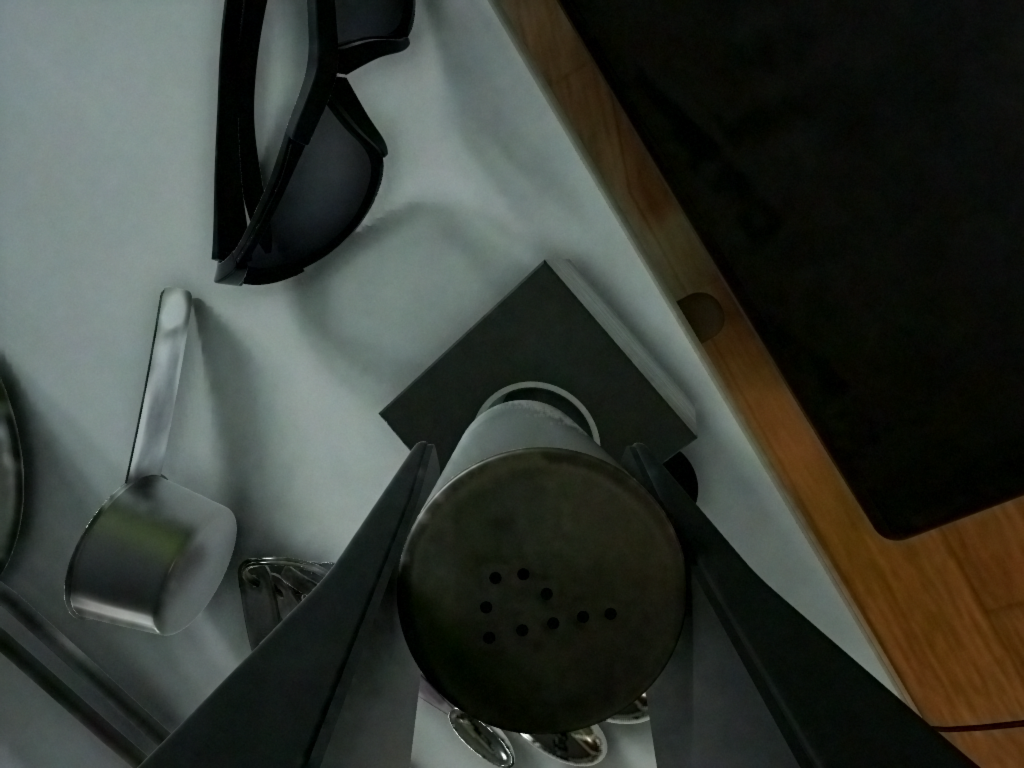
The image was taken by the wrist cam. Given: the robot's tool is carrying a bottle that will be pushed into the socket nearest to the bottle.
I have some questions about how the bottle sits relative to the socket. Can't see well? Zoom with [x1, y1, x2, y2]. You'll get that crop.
[250, 228, 790, 768]
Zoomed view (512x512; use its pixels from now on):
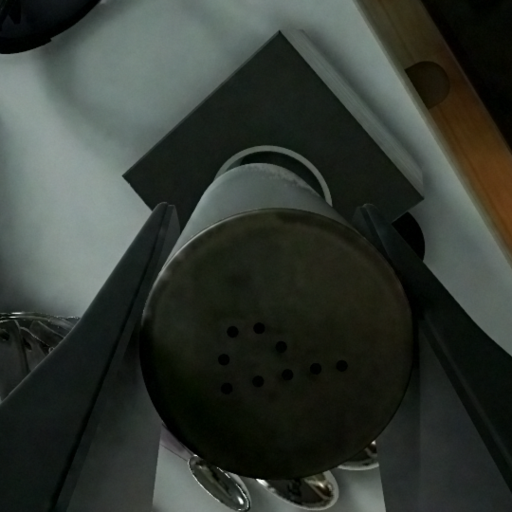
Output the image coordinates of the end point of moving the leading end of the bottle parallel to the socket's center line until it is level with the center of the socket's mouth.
[279, 200]
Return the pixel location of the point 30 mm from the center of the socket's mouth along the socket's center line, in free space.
[242, 242]
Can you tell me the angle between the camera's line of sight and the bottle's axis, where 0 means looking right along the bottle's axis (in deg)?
10
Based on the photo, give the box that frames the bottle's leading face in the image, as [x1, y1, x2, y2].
[193, 163, 324, 293]
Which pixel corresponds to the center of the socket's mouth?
[269, 207]
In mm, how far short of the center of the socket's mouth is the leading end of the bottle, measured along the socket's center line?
25.2 mm
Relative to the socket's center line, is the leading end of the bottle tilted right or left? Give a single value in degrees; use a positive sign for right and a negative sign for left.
-15
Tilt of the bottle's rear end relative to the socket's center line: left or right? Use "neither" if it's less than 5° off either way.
right
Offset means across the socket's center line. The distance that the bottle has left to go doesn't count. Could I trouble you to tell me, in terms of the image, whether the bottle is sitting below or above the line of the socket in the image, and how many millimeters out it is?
Above, 2.2 mm
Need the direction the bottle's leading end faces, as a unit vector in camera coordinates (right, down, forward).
[-0.01, -0.04, 1.00]
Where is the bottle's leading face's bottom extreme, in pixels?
[259, 293]
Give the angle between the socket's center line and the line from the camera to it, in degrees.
21
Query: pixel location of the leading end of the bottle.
[259, 228]
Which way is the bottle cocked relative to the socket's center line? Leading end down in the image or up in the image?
down
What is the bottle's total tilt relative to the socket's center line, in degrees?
17
